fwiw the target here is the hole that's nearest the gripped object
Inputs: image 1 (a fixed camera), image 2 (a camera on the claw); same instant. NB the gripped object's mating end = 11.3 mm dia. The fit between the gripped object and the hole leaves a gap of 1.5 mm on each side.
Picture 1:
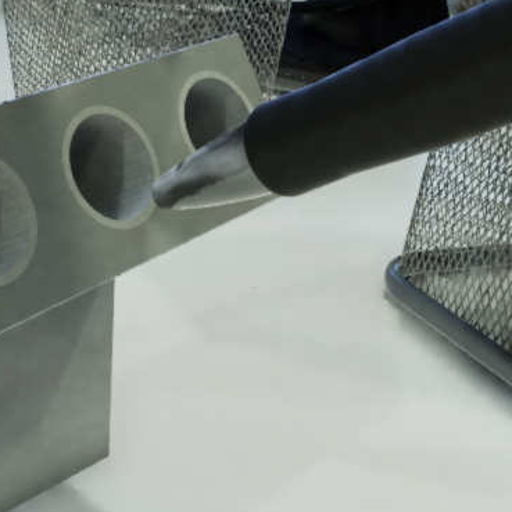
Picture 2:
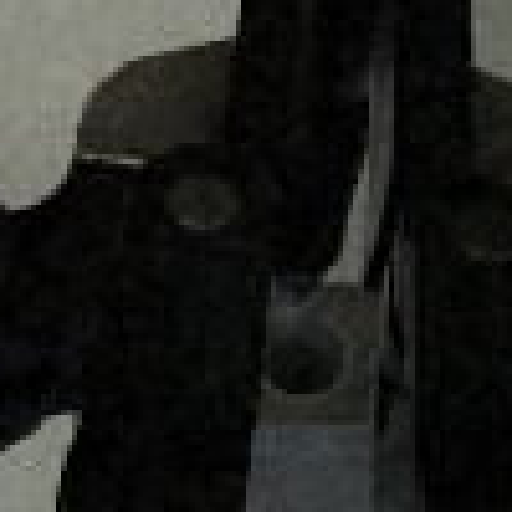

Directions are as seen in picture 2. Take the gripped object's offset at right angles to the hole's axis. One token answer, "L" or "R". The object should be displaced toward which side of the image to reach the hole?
R
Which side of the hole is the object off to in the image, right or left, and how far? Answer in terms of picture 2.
Left, 2.4 mm
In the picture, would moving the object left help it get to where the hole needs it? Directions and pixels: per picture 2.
No
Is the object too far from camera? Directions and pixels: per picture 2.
Yes
